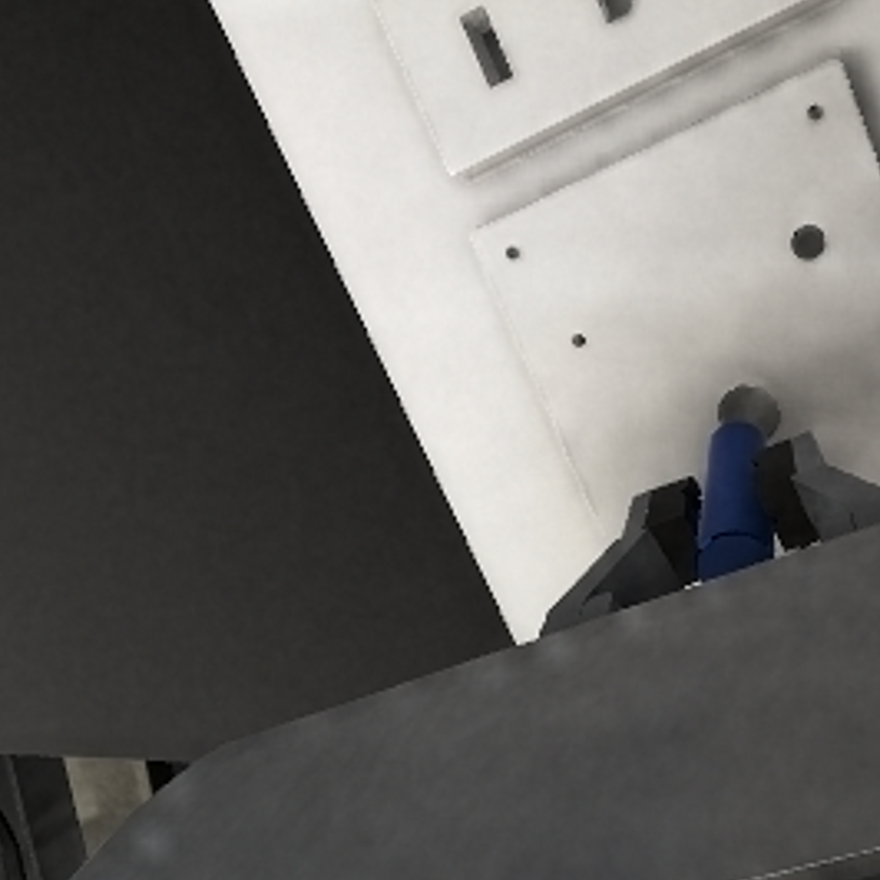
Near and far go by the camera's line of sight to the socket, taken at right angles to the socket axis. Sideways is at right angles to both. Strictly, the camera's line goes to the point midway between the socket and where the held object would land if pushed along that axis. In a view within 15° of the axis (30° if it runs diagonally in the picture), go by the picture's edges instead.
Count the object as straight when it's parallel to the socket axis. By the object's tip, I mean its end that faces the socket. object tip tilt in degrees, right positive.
-11

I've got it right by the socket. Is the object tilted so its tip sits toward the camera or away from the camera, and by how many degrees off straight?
Tip toward the camera, 9°

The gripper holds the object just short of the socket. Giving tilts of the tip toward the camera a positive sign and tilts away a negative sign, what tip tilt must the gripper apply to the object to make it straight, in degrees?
-9°

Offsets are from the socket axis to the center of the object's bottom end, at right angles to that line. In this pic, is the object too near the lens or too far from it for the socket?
Too far

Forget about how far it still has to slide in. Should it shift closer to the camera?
Yes

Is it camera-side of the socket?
No.
